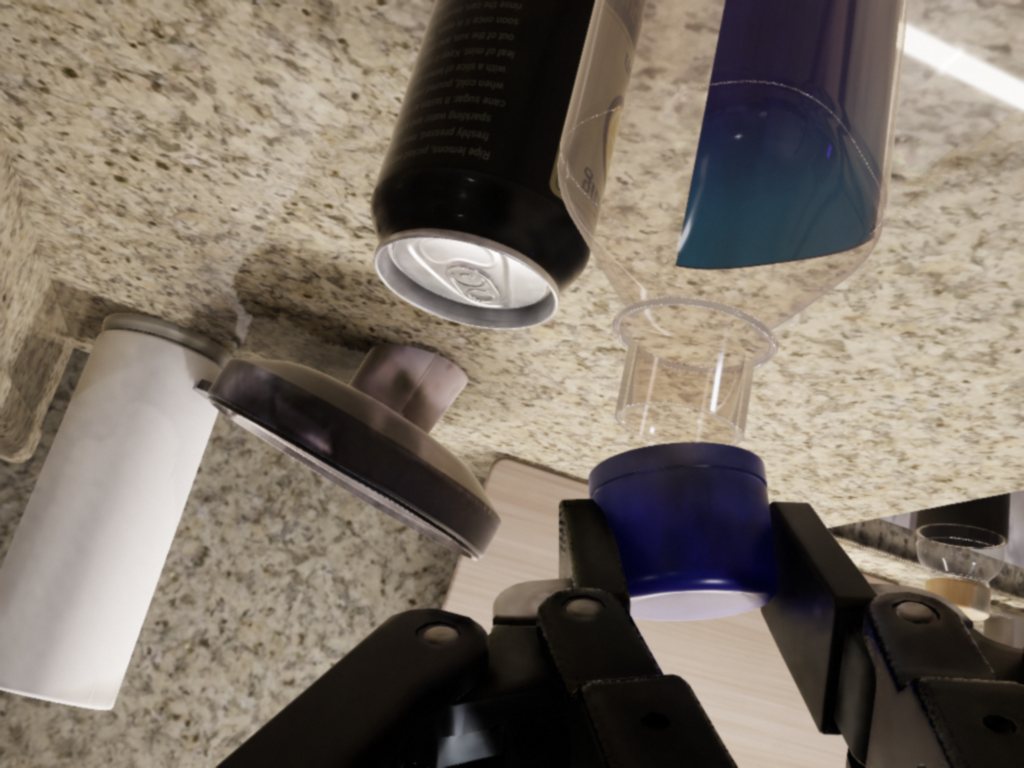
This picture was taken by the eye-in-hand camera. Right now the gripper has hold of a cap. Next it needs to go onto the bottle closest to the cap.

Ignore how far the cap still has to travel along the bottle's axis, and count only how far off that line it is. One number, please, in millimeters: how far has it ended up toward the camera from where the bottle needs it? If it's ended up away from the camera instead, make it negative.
+14.2 mm
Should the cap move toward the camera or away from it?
away
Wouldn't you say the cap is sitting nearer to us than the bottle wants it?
Yes
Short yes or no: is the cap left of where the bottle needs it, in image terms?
No
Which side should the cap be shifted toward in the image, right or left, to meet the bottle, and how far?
Left, 0.9 mm
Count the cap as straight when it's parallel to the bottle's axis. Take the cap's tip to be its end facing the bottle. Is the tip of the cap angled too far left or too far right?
Too far left
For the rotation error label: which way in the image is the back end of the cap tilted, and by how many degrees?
Right, 14°
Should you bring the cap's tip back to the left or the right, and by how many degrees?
The right, 14°
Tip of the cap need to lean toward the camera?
Yes
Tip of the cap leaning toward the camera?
No
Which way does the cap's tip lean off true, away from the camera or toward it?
Away
